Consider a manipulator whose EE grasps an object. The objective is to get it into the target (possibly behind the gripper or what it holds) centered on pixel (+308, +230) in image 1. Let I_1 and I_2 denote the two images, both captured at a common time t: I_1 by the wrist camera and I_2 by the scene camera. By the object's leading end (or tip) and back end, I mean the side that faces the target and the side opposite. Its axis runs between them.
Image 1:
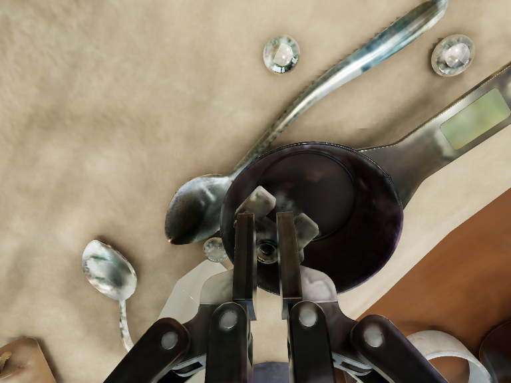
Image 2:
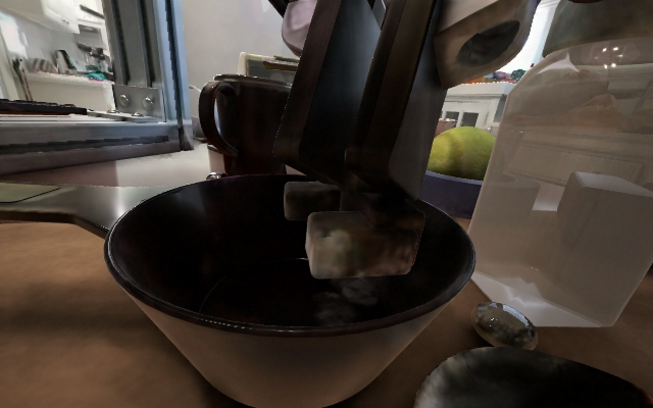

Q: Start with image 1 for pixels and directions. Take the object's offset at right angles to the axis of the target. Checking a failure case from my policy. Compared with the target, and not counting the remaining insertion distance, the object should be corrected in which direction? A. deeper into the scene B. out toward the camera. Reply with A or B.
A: A
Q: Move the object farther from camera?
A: Yes
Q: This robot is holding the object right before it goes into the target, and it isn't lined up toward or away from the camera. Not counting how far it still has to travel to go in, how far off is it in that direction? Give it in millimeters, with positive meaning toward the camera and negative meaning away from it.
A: +6 mm
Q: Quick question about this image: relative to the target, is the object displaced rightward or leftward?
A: It's displaced leftward.
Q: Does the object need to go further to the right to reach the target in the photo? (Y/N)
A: Y
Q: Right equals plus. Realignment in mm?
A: 15 mm
